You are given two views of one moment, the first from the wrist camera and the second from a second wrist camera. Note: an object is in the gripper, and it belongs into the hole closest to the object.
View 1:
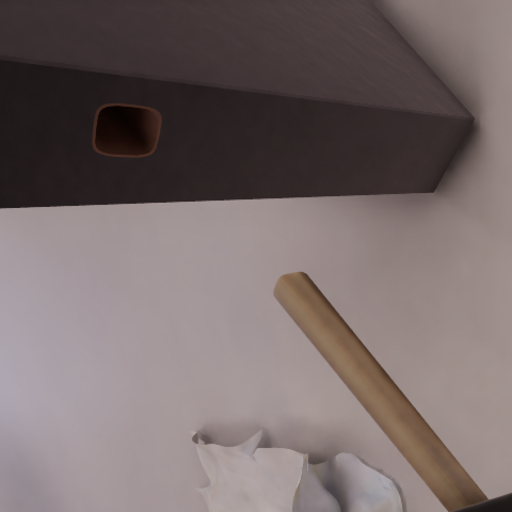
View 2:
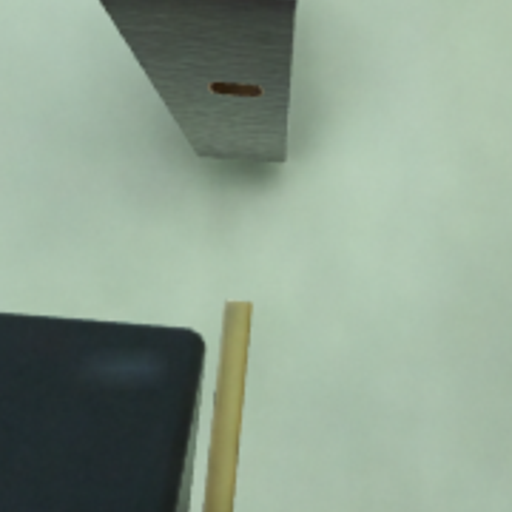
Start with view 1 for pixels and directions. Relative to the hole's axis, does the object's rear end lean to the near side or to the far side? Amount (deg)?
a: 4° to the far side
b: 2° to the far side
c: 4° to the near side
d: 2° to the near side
b
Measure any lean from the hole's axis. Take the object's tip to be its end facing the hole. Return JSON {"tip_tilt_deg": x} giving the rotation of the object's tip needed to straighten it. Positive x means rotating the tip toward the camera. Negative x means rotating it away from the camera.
{"tip_tilt_deg": -2}
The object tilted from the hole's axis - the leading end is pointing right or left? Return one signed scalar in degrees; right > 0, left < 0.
0
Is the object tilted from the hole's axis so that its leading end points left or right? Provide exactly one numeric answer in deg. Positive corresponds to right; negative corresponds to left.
0
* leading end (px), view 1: (288, 282)
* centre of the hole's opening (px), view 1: (127, 131)
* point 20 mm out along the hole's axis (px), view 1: (213, 239)
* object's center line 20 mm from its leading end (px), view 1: (382, 399)
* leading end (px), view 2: (238, 300)
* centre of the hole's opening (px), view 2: (236, 89)
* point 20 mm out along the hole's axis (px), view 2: (225, 223)
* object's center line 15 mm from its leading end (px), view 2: (228, 404)
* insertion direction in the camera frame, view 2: [0.07, -0.99, 0.14]
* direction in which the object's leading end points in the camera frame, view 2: [0.09, -0.99, 0.12]
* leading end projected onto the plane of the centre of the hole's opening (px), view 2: (254, 95)
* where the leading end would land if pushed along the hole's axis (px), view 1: (154, 116)
